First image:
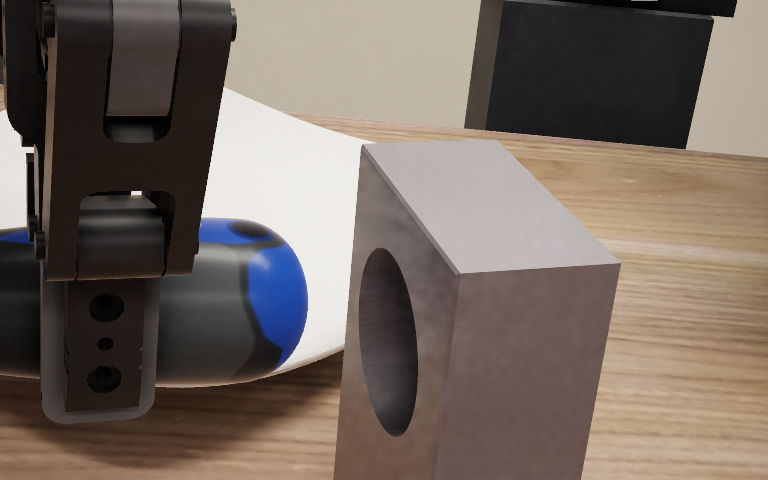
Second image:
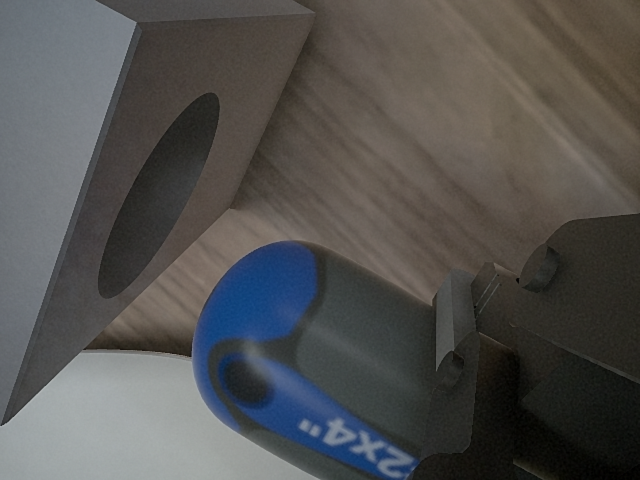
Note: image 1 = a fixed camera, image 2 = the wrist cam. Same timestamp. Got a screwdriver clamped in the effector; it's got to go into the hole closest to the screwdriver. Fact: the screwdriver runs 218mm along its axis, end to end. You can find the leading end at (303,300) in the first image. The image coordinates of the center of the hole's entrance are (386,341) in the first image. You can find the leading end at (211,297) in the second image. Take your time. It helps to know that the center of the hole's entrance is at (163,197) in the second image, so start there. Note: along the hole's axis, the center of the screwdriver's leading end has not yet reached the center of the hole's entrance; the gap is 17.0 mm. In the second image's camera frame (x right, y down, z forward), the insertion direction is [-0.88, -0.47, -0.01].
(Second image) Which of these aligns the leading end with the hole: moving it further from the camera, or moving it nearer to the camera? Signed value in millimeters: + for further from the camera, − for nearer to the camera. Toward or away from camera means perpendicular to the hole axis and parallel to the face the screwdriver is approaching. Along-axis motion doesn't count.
0
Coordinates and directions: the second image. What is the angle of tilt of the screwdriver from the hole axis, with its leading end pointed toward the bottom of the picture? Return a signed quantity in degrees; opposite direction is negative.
-1
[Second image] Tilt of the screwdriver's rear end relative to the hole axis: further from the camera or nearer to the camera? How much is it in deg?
nearer, 5°
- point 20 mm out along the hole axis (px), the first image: (299,348)
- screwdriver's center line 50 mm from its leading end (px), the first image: (76,300)
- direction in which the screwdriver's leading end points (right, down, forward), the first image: [0.93, 0.01, 0.36]
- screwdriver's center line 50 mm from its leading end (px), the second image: (449,431)
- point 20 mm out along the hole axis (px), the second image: (256,247)
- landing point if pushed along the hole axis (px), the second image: (130,254)
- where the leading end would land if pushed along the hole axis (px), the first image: (374,295)
